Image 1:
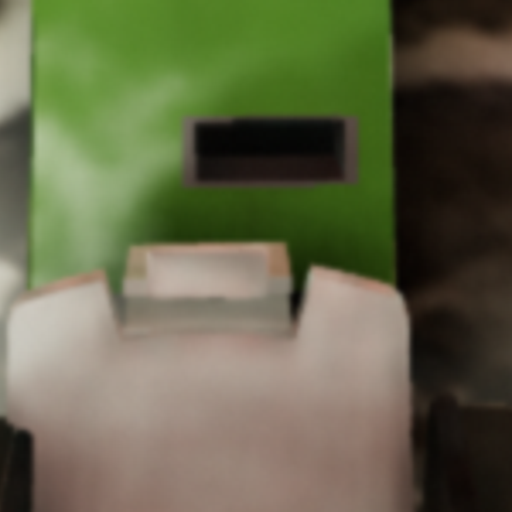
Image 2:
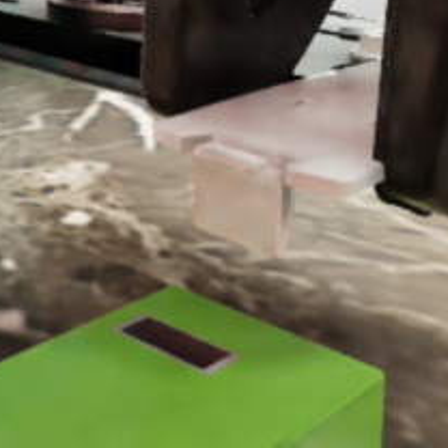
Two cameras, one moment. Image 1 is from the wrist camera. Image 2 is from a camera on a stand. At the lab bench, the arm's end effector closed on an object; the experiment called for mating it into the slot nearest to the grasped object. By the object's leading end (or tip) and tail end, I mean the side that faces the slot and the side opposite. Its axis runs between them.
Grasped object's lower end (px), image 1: (208, 253)
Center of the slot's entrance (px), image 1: (270, 150)
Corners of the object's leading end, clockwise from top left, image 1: (131, 239), (284, 237), (284, 268), (131, 270)
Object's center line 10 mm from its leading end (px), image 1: (208, 313)
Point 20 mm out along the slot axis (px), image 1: (291, 248)
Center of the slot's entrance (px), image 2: (174, 341)
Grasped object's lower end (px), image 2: (238, 241)
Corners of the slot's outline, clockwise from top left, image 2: (119, 330), (148, 316), (231, 354), (203, 370)
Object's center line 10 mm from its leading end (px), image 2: (243, 144)
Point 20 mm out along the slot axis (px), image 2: (181, 150)
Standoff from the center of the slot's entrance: 11.0 mm
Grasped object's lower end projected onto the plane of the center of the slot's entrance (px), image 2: (234, 347)
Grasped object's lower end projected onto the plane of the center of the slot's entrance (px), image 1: (204, 199)
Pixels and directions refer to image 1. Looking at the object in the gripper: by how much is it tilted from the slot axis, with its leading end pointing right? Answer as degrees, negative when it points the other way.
1
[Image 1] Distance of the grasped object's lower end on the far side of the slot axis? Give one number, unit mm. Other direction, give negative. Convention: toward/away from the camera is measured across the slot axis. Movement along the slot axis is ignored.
2.7
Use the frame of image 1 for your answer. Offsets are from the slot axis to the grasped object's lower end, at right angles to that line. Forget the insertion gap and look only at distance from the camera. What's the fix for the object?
Move it toward the camera.
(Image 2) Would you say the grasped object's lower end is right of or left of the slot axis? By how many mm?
Right, 6.1 mm
